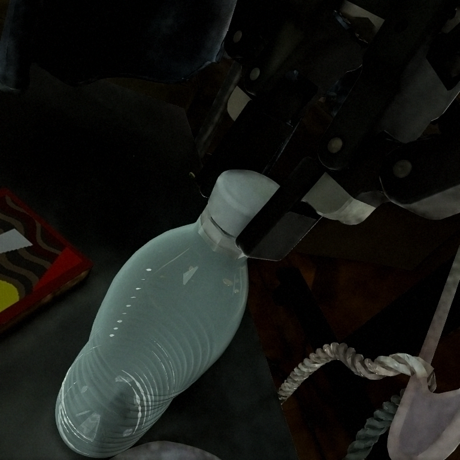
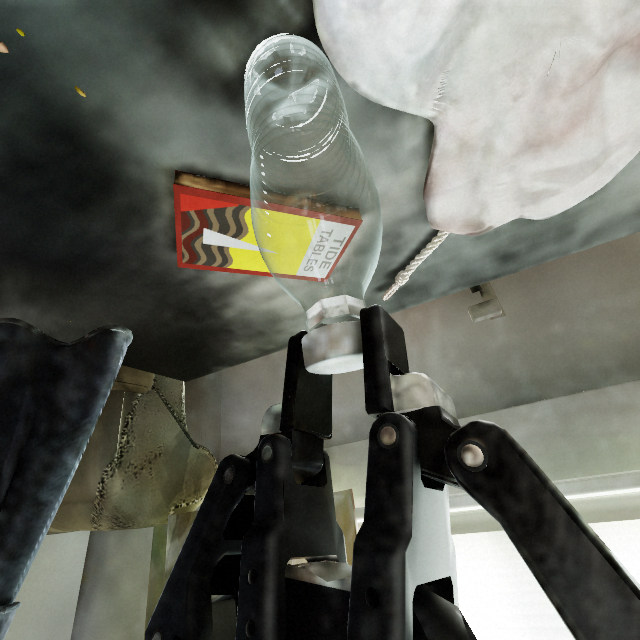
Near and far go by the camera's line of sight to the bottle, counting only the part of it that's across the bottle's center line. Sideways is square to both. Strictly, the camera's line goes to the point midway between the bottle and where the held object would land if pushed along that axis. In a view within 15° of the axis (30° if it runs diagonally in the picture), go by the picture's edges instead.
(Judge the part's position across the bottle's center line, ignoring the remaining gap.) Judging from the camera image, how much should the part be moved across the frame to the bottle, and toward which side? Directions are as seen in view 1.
2 mm toward the left

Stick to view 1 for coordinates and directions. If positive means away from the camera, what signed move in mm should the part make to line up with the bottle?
-1 mm

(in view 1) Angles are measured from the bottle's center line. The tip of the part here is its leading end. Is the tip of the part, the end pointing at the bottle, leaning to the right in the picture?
Yes
